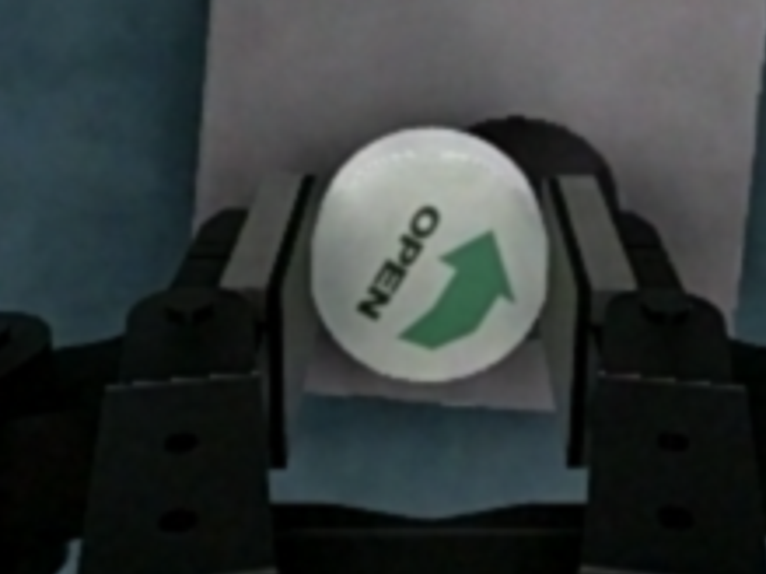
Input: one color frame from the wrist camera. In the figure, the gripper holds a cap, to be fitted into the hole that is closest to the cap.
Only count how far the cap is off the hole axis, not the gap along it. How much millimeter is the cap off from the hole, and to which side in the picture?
12.5 mm to the left

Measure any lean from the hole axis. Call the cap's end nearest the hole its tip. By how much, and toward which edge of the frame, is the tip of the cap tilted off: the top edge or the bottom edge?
5.8° toward the top edge
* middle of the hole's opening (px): [515, 230]
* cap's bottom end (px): [430, 238]
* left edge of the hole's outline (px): [401, 231]
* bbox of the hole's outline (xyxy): [402, 117, 628, 341]
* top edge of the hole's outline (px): [516, 116]
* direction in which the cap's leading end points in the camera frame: [-0.04, -0.18, 0.98]

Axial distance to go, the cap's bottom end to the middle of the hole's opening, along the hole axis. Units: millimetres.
Unclear when looking along the axis: probably 0 to 14 mm. A side view would settle it.
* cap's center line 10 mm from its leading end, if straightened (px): [429, 253]
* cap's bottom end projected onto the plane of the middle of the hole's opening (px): [430, 233]
